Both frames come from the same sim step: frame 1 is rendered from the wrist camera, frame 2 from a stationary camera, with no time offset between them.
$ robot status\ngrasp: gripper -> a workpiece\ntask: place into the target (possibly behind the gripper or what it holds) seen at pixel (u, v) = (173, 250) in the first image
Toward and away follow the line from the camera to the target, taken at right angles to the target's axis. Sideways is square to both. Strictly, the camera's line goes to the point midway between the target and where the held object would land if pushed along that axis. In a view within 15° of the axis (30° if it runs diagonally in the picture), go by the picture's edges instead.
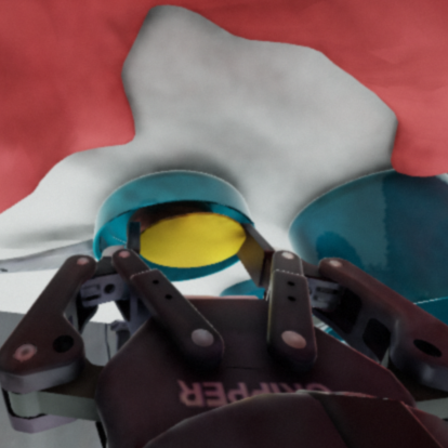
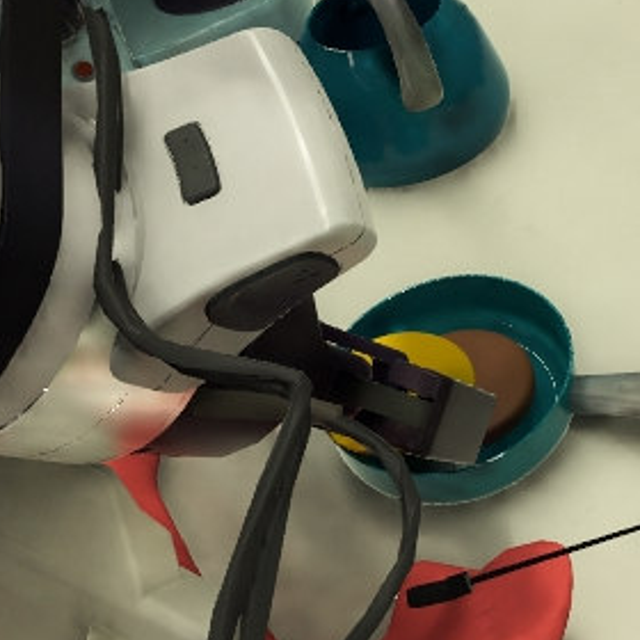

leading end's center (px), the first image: x=189, y=242
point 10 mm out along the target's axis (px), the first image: x=174, y=263
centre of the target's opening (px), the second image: x=445, y=368
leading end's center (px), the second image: x=397, y=393
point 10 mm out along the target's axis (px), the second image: x=439, y=353
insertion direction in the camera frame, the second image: [0.17, 0.63, 0.76]
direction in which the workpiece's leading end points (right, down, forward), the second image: [0.12, 0.64, 0.76]
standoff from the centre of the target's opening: 7.9 mm
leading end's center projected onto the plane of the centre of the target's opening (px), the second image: x=402, y=405
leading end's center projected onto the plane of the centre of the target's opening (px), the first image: x=187, y=231
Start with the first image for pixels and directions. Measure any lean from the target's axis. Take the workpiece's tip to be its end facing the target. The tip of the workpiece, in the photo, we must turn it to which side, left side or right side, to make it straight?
left
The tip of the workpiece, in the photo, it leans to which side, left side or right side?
right
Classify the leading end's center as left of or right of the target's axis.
right
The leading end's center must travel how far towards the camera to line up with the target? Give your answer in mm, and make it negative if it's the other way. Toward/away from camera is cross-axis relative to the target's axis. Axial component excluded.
-22.4
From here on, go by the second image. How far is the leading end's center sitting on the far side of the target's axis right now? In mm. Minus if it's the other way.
-10.9
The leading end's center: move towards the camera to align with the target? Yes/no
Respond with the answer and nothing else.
no
